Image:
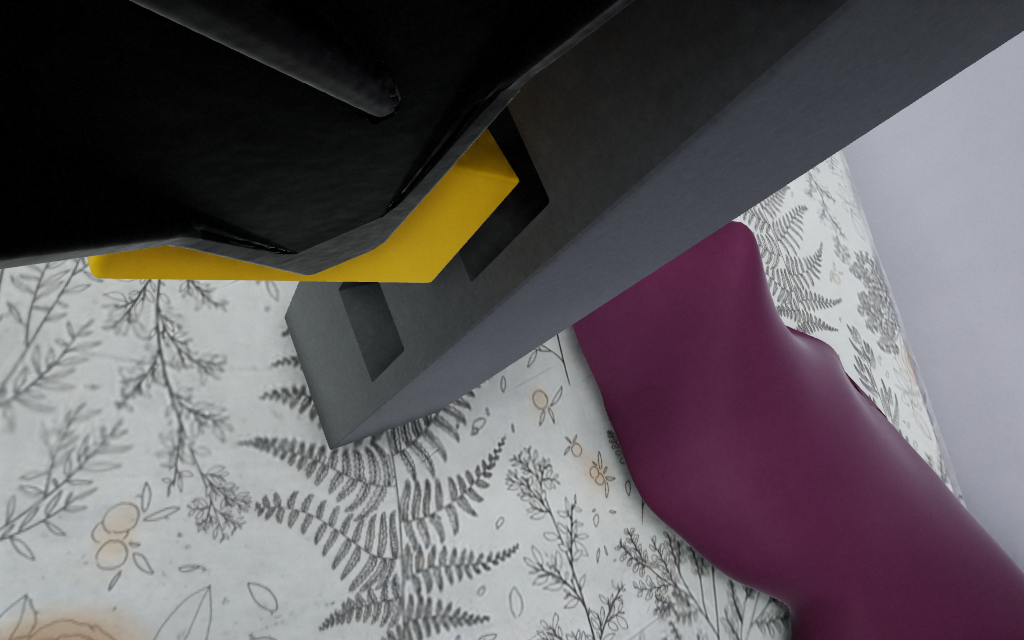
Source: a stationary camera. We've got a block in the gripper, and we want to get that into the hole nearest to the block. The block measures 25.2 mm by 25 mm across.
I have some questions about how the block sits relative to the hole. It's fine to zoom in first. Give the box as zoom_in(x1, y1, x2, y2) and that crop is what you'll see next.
zoom_in(260, 0, 740, 480)
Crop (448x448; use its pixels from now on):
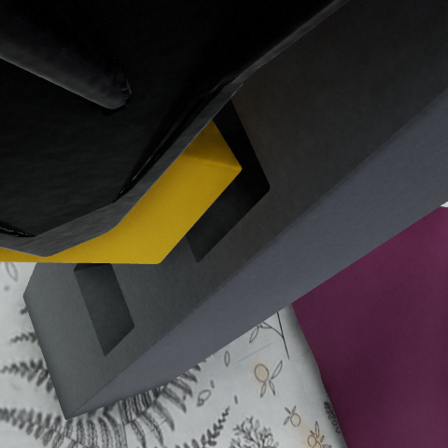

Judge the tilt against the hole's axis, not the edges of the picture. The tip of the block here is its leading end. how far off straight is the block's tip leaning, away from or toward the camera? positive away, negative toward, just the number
+13.5°

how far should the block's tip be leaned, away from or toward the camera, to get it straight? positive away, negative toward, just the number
-13.5°

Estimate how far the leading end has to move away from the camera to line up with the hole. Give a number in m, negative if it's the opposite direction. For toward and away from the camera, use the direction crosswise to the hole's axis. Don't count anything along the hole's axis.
-0.0003

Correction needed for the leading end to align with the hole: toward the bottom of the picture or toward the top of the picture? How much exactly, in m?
0.0005 m up

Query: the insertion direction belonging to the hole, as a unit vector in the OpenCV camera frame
[0.80, -0.23, 0.55]

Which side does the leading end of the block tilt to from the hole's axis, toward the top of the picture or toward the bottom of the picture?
Down

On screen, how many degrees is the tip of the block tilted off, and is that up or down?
12.4°, down

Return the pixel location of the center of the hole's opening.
(200,161)

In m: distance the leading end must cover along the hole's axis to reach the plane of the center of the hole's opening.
0.0062 m

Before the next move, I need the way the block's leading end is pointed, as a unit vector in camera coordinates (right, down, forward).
[0.65, -0.04, 0.76]

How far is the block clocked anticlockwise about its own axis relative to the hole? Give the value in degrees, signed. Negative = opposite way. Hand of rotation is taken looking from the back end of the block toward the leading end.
11.4

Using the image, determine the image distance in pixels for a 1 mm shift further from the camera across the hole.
2.9

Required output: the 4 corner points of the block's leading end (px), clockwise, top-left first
(180,63), (246,169), (161,265), (110,164)

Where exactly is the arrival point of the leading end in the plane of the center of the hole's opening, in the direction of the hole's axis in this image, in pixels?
(199,163)
